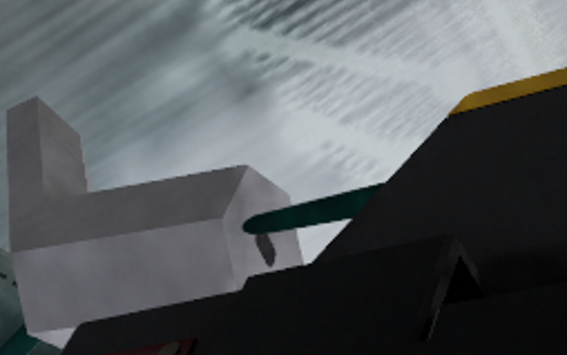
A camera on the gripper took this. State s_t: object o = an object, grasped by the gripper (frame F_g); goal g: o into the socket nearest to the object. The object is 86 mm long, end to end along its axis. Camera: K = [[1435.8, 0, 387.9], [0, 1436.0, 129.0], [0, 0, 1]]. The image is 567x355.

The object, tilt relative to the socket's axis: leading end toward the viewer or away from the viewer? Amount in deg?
Away, 9 degrees

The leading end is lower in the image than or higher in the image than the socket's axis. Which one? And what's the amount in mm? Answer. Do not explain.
Higher, 4 mm

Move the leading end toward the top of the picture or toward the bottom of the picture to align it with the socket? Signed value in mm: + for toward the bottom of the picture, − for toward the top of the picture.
4

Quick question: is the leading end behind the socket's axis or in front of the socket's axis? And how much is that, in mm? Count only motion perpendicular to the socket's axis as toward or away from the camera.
In front, 7 mm

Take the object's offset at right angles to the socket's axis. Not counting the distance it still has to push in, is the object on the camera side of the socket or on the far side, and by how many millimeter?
On the camera side, 7 mm.

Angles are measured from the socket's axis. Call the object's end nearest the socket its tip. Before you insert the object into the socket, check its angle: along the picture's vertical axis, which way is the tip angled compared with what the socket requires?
Down

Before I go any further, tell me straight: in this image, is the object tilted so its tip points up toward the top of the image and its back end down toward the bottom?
No
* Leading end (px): (245, 227)
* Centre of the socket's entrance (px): (265, 246)
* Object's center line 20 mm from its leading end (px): (345, 205)
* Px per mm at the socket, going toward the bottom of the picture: 6.0
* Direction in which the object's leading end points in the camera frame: [-0.82, 0.21, 0.53]
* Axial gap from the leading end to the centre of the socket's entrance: 1 mm
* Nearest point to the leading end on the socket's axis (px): (270, 245)
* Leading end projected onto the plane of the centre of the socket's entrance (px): (240, 228)
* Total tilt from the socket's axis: 9 degrees
